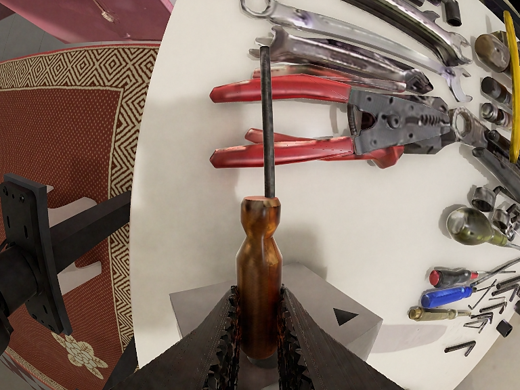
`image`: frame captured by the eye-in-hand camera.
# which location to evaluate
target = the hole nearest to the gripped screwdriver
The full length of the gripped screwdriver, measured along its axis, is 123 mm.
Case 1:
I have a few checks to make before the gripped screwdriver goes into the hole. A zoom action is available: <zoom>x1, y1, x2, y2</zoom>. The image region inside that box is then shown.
<zoom>130, 180, 340, 390</zoom>
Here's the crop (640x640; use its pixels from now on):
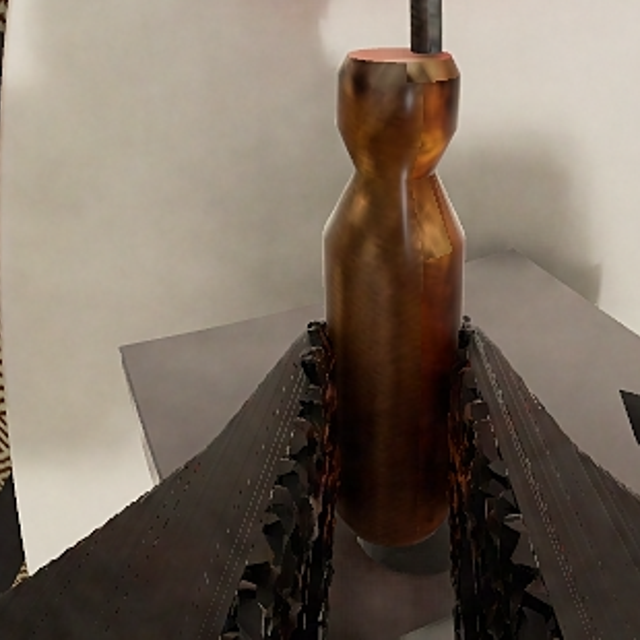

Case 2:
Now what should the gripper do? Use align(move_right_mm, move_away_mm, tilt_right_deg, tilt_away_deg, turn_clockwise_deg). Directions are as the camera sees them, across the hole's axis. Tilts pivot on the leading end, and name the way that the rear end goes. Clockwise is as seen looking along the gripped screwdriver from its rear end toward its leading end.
align(3.8, 0.3, 0, -6, 0)

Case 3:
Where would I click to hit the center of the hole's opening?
[418, 527]

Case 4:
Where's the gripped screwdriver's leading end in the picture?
[392, 513]

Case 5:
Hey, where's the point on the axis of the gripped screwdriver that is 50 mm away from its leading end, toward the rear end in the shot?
[395, 197]

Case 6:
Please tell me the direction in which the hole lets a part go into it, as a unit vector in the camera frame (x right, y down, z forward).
[-0.01, 0.97, 0.23]

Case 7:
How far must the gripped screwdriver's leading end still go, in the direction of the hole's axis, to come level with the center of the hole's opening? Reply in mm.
3.7 mm

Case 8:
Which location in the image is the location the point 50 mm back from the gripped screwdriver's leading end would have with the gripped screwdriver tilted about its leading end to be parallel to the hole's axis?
[394, 216]

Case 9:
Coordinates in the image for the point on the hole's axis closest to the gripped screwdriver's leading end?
[418, 512]

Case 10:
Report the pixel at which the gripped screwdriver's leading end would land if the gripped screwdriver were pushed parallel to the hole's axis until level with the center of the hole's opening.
[392, 528]
